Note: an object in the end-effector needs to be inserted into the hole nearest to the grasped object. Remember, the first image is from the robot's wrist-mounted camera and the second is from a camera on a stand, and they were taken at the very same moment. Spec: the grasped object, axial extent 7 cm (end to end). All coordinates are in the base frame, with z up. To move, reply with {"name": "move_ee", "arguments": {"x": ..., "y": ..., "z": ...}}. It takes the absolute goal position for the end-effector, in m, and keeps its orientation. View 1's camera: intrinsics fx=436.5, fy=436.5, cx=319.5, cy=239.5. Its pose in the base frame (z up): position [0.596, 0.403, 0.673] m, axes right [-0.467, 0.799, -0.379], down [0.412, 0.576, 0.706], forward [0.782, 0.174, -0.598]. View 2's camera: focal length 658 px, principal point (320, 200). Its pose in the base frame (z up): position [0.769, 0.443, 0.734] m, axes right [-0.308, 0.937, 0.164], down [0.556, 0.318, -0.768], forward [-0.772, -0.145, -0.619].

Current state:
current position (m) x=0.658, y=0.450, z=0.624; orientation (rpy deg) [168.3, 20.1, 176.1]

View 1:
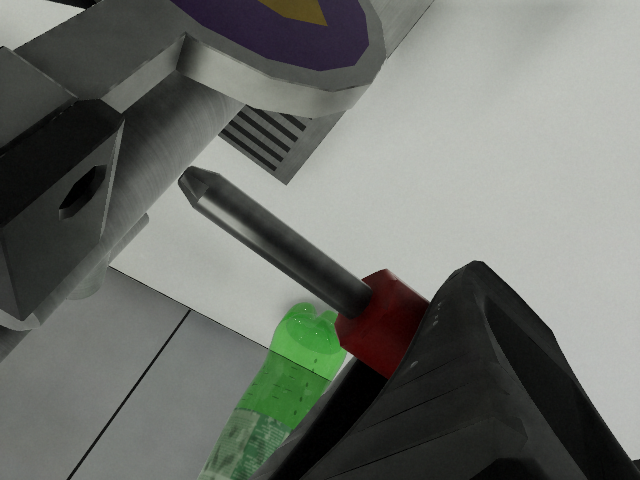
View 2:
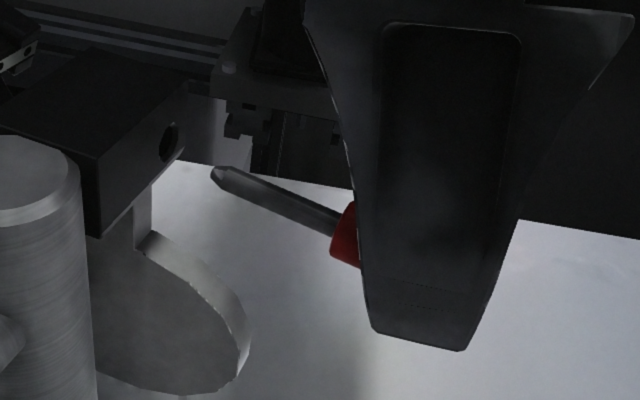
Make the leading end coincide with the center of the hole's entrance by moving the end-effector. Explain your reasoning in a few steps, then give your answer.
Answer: Now at x=0.658, y=0.450, z=0.624
Move by x=0.005, y=-0.009, z=0.008
x: 0.658 + 0.005 = 0.663
y: 0.450 - 0.009 = 0.441
z: 0.624 + 0.008 = 0.632
Answer: {"name": "move_ee", "arguments": {"x": 0.663, "y": 0.441, "z": 0.632}}
